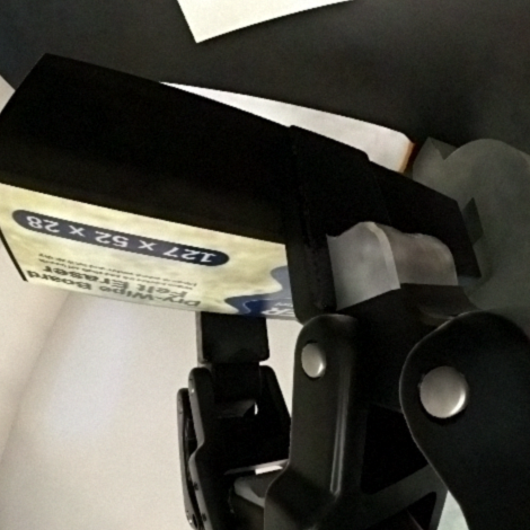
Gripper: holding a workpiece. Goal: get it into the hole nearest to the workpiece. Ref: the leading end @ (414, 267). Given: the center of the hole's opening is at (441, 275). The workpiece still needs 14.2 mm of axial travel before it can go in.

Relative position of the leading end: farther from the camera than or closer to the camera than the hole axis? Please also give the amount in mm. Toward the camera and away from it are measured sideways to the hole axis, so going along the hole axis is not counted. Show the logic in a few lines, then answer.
Leading end at (414, 267), hole at (441, 275)
Gap along the axis ≈ 14.2 mm
Pushed straight in, it lands at (445, 275)
Its miss has a component of 3.3 px closer to the camera
Scale that way ≈ 1.22 px/mm
Offset = 3.3 / 1.22 = 2.7 mm
So: Closer, 2.7 mm

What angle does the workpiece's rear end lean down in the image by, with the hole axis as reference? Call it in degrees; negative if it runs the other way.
2

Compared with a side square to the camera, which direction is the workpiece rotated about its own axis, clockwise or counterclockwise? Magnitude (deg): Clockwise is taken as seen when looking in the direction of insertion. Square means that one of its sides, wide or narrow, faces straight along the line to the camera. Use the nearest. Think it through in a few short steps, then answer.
Across its leading end, its midline runs from (405, 233) to (423, 304)
Square to the camera, that would run from (422, 229) to (406, 305)
So it's rolled about 32° counterclockwise
So: Counterclockwise, 32 degrees

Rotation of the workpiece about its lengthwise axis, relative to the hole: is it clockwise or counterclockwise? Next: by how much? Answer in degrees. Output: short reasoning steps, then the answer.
Across its leading end, its midline runs from (405, 233) to (423, 304)
Matched to the hole, that would run from (403, 235) to (426, 303)
So it's rolled about 5° clockwise
So: Clockwise, 5 degrees

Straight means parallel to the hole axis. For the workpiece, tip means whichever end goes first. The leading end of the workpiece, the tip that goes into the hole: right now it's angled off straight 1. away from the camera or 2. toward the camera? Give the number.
1
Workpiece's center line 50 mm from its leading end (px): (306, 245)
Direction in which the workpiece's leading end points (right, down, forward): [0.85, 0.20, 0.49]
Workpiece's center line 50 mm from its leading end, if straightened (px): (287, 235)
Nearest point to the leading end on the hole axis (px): (411, 268)
